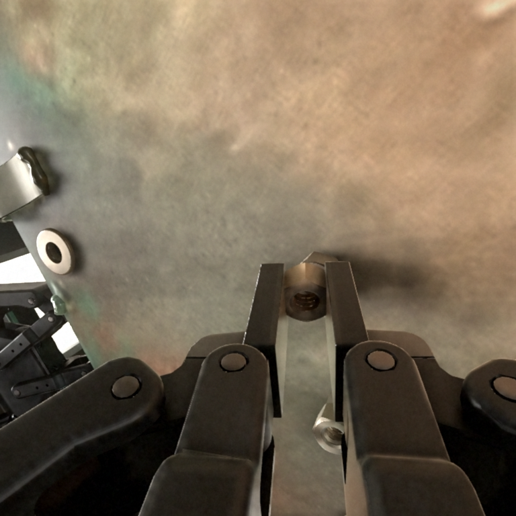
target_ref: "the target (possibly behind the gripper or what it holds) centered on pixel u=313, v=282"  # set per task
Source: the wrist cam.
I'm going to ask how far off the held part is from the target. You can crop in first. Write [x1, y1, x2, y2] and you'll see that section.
[240, 200, 370, 330]
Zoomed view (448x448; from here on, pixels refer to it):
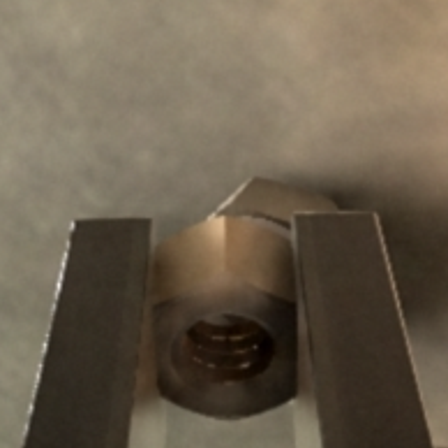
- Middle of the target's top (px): (253, 285)
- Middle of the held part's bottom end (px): (226, 286)
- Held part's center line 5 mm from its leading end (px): (226, 325)
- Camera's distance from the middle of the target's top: 12.2 cm
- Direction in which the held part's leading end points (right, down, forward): [0.10, -0.58, 0.81]
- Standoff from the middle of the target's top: 8 mm
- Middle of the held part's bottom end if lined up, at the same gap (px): (226, 322)
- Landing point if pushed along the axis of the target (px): (254, 251)
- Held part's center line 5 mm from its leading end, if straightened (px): (208, 310)
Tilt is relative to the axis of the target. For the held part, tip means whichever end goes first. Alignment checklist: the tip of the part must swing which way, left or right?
right
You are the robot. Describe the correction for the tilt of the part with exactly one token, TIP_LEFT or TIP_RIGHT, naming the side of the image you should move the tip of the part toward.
TIP_RIGHT
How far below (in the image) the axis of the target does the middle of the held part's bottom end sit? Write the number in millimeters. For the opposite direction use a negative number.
-3
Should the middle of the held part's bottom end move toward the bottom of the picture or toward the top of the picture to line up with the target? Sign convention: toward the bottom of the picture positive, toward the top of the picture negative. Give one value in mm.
3
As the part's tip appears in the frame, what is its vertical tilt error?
Tip tilted up
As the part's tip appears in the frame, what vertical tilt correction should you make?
Tip tilted down
